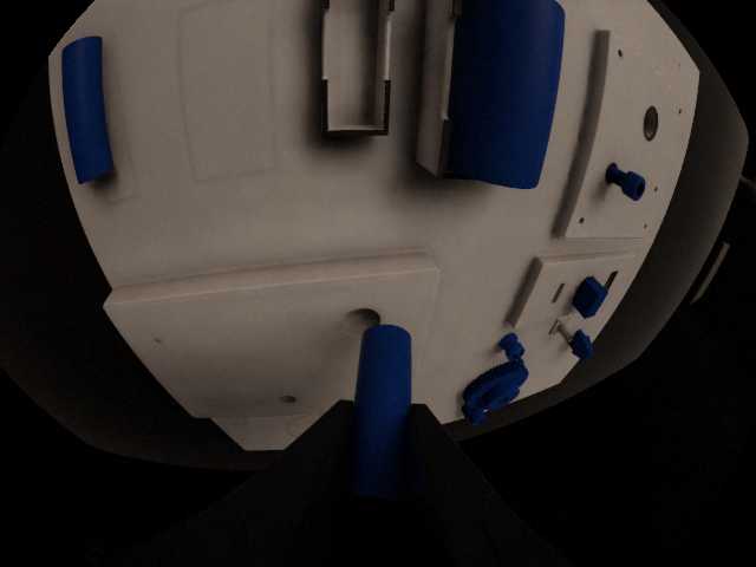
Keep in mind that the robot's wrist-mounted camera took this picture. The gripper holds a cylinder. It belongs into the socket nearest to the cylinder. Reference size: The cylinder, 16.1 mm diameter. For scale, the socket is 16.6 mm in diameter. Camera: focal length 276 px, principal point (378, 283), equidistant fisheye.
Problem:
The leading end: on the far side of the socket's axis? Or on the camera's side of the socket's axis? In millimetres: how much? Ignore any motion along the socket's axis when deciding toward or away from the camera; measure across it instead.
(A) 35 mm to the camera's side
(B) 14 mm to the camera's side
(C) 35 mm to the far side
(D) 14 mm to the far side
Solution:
B
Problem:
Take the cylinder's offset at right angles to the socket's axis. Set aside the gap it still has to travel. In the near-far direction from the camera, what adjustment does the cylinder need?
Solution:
Move it farther from the camera.
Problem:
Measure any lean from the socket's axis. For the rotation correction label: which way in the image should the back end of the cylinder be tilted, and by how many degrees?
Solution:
Right, 16°
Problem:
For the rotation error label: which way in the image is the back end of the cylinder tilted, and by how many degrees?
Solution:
Left, 16°
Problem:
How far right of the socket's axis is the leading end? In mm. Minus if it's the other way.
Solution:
8
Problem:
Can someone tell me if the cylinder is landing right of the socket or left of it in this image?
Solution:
It's landing right of it.
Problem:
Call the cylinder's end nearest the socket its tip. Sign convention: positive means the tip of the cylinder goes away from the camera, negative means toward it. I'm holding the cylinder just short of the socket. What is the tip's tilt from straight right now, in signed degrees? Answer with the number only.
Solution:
-3
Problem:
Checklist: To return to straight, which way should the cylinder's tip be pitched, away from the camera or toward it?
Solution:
The tip should be pitched 3° away from the camera.
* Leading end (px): (386, 338)
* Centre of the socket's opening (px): (360, 323)
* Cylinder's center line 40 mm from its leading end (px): (378, 463)
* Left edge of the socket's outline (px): (341, 328)
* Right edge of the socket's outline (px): (380, 318)
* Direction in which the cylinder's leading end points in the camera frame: [0.07, -0.70, 0.72]
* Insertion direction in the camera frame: [-0.21, -0.62, 0.76]
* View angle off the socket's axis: 48°
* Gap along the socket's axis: 22 mm
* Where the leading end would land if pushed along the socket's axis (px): (373, 293)
